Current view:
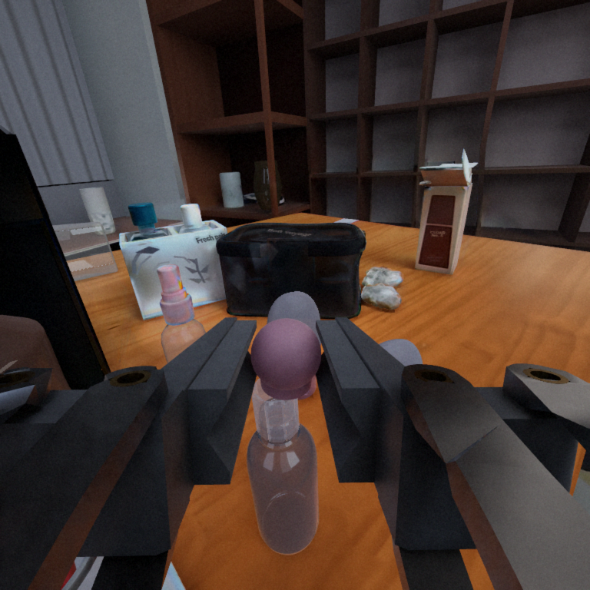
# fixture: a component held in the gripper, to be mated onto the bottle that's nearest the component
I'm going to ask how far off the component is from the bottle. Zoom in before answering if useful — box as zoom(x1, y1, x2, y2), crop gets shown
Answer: zoom(180, 280, 350, 450)
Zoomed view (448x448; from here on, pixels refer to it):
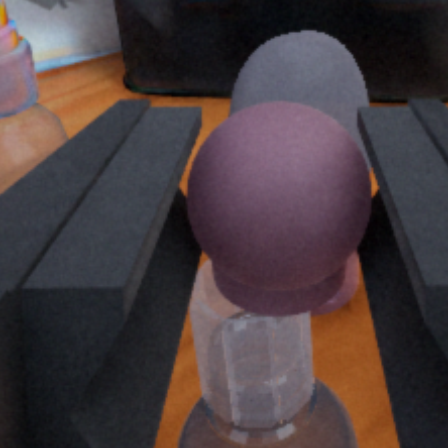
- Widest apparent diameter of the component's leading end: 134 px
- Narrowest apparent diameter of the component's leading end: 91 px
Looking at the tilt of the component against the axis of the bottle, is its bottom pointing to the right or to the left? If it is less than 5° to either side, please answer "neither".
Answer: neither
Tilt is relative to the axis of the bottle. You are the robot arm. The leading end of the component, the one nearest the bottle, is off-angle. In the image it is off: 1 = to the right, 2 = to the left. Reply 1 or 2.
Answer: 2
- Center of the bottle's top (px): x=248, y=280
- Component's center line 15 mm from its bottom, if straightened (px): x=272, y=182
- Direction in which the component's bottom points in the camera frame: [-0.01, 0.91, 0.41]
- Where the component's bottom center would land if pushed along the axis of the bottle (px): x=281, y=292
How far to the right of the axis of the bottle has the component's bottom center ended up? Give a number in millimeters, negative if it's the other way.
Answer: 4.7
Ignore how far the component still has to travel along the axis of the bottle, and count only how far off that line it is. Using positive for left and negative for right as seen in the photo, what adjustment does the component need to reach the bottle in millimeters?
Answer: +4.7 mm
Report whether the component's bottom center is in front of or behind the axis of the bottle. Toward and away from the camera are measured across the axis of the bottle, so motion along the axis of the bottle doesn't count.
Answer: In front
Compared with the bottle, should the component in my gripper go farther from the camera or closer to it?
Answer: It should go farther from the camera.
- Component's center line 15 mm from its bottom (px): x=279, y=181
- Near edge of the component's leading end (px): x=285, y=317
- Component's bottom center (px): x=279, y=268
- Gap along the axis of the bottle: 4.5 mm
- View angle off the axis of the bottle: 48°
